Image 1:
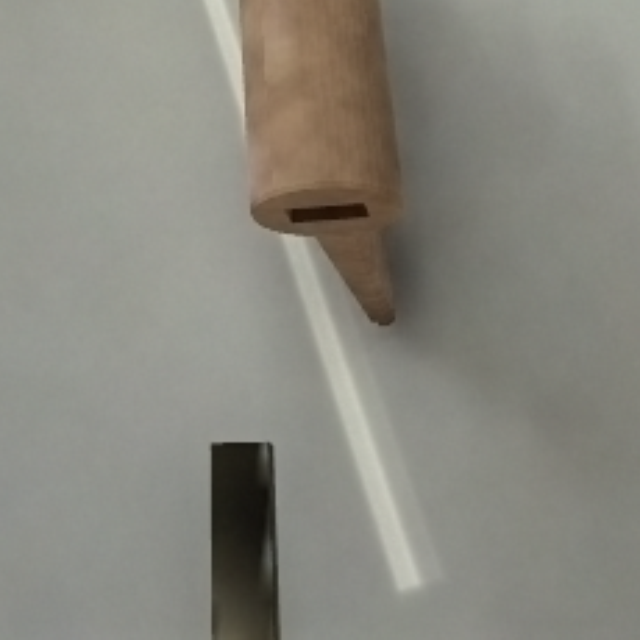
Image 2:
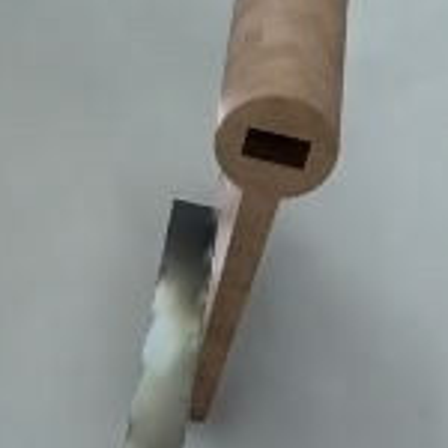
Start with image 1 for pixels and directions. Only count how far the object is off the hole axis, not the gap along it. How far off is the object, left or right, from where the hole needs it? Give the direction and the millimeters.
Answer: 10.3 mm left
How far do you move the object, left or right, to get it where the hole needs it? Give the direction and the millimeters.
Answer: 10.3 mm right
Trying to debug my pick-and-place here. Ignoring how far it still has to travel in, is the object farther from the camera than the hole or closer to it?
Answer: Closer
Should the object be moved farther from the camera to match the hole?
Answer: Yes
